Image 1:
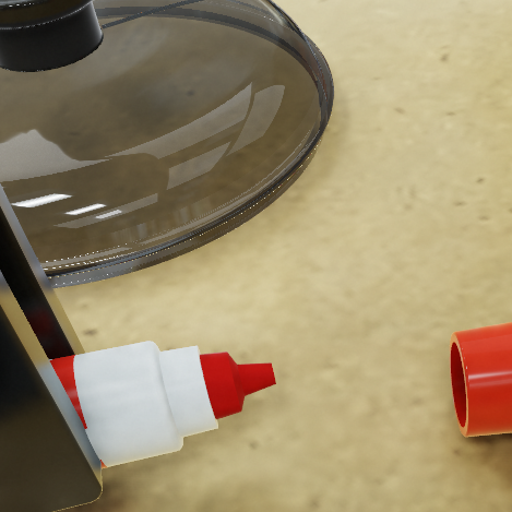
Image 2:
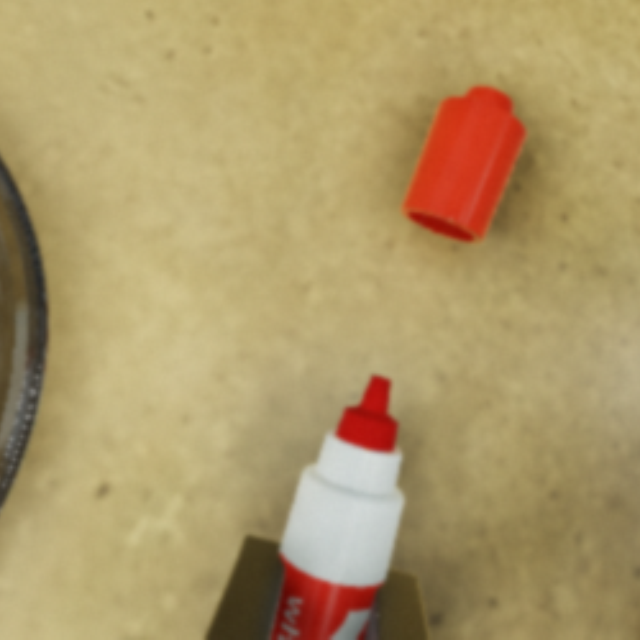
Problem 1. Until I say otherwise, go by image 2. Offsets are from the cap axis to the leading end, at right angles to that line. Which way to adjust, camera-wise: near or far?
Far.
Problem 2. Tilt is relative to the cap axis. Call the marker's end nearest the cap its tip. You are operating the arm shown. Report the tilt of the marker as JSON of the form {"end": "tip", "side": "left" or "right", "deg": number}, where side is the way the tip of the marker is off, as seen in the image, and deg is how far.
{"end": "tip", "side": "left", "deg": 7}
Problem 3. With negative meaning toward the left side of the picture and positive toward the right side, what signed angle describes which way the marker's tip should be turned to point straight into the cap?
+7°
